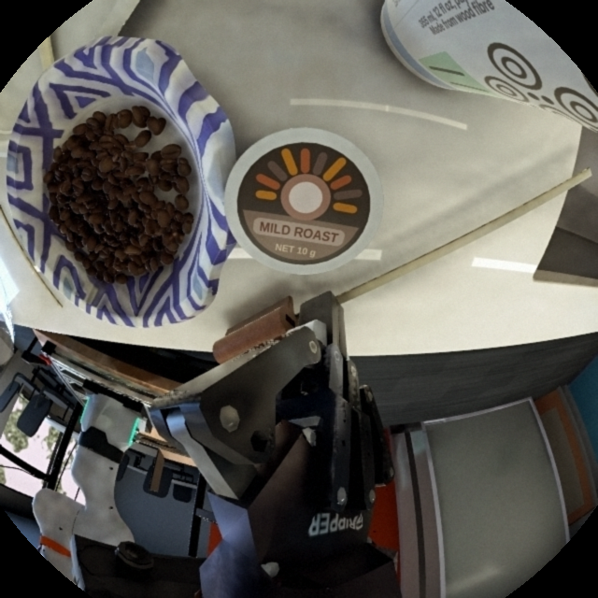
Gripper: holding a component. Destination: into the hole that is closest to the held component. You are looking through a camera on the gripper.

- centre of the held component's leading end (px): (297, 318)
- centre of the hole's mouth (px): (290, 320)
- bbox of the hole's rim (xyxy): [285, 313, 295, 328]
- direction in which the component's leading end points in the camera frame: [-0.81, 0.41, 0.41]
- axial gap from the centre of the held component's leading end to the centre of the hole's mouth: 0.2 mm
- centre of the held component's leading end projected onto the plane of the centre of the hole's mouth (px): (296, 318)

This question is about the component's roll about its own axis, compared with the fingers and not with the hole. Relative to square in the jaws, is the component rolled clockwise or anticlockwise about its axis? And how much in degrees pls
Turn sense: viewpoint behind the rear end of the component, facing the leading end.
Can't tell exactly from this view: probably between 34.0° clockwise and 14.0° anticlockwise. A closer look or another angle would help.

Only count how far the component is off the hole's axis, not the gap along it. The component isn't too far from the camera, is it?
Yes, it is.

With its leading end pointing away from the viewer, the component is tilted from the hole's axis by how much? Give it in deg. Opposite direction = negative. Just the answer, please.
+0.7

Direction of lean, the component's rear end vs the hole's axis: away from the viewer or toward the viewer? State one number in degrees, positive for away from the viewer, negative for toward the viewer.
-0.7

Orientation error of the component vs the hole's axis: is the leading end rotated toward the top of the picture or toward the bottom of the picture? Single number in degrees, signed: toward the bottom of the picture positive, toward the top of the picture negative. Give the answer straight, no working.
-1.1

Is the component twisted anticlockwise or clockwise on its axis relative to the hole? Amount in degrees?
Hard to tell from this view: probably between 57.0° clockwise and 9.0° clockwise. A closer look or another angle would help.
